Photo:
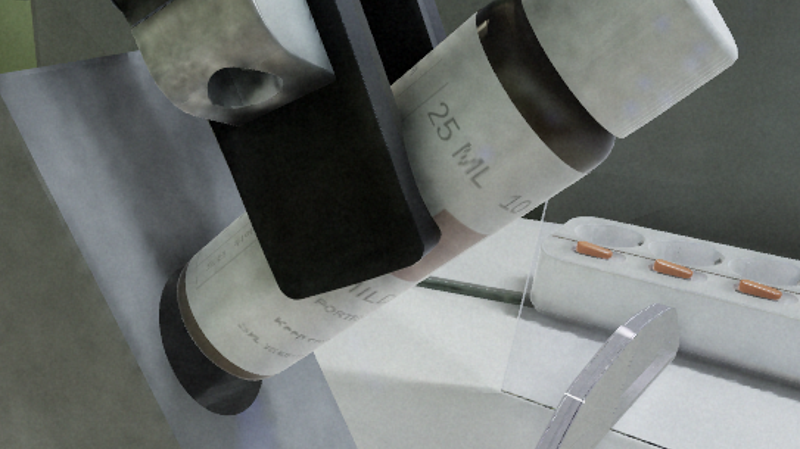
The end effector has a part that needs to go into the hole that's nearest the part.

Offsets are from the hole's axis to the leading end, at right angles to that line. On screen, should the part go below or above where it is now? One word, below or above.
below

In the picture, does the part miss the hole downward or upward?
It misses upward in the picture.

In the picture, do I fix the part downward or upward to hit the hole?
Fix it downward in the picture.

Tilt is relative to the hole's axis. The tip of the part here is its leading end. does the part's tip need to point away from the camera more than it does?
no

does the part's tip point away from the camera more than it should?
yes

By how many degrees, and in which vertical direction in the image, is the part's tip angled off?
13° down

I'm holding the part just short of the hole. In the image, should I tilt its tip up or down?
Up

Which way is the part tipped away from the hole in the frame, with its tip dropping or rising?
dropping
